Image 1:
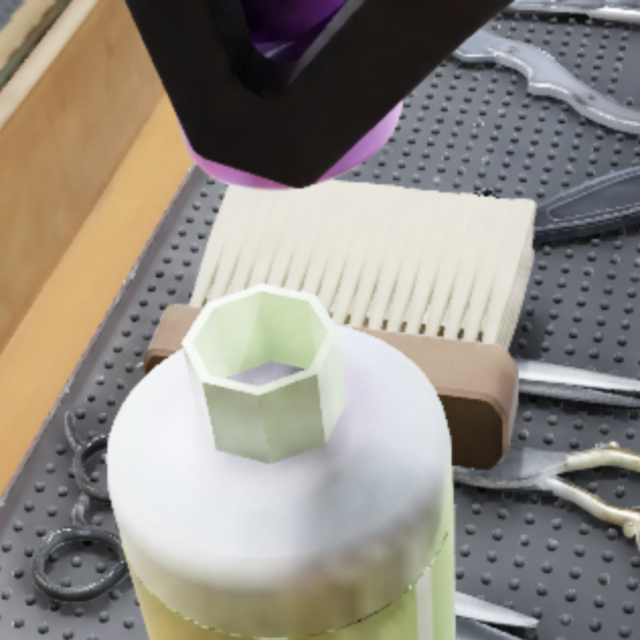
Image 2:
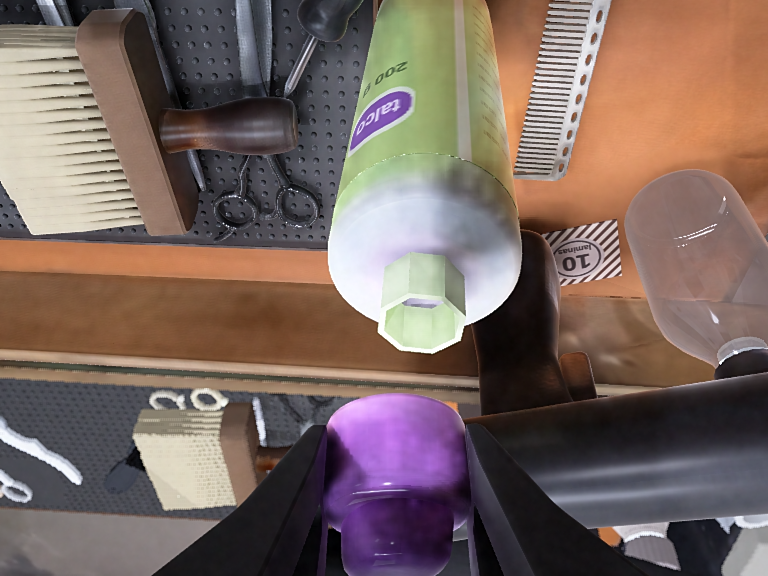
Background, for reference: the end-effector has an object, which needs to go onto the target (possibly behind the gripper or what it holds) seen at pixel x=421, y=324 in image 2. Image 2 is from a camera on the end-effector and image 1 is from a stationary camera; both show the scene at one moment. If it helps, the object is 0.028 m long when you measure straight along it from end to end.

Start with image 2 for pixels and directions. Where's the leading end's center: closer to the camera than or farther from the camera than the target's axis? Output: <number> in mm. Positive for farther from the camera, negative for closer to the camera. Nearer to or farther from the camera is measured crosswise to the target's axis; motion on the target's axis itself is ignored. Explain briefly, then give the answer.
Image 2: leading end at (395, 427), target at (421, 324)
Image 1: leading end at (293, 120), target at (260, 336)
Let g be the gap along the axis, d the offset away from image 2's camera, and s the offset to the right in image 2
s ≈ -4.5 mm
In image 2 it looks 20.6 mm out along the axis: 0.74 g + 0.68 d + 0.01 s = 20.6
In image 1 it looks 8.1 mm across the axis (right is positive): -0.91 d - 0.42 s = 8.1
Solving: g = 34.2 mm, d = -6.8 mm
Final answer: -6.8
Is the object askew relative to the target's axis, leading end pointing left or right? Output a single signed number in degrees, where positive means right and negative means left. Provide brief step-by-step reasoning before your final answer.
Leading end at (395, 427)
20 mm back along its center line: (397, 529)
If it were straight, that would be at (388, 525)
The difference has a component of 9.4 px right
At about 5.69 px/mm, that's 9.4 / 5.69 = 1.7 mm
Its back end leans asin(1.7 / 20) = 5° that way, so its leading end points left
Final answer: -5
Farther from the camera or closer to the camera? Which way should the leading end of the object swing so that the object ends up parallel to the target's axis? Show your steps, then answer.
Leading end at (395, 427)
20 mm back along its center line: (397, 529)
If it were straight, that would be at (388, 525)
The difference has a component of 3.6 px farther from the camera
At about 2.55 px/mm, that's 3.6 / 2.55 = 1.4 mm
Its back end leans asin(1.4 / 20) = 4° that way, so its leading end points closer to the camera
Final answer: farther
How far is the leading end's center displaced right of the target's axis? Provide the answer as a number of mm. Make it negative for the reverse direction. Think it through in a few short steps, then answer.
Leading end at (395, 427), target at (421, 324)
Gap along the axis ≈ 34.4 mm
Pushed straight on, it lands at (403, 304)
Its miss has a component of 18.5 px left
Scale that way ≈ 4.13 px/mm
Offset = 18.5 / 4.13 = 4.5 mm
Final answer: -4.5
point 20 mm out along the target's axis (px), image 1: (243, 226)
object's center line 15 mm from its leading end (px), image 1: (270, 18)
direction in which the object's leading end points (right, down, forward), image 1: [0.20, 0.66, 0.73]
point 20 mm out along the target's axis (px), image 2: (418, 390)
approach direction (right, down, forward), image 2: [0.07, -0.69, 0.72]
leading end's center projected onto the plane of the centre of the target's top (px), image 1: (315, 322)
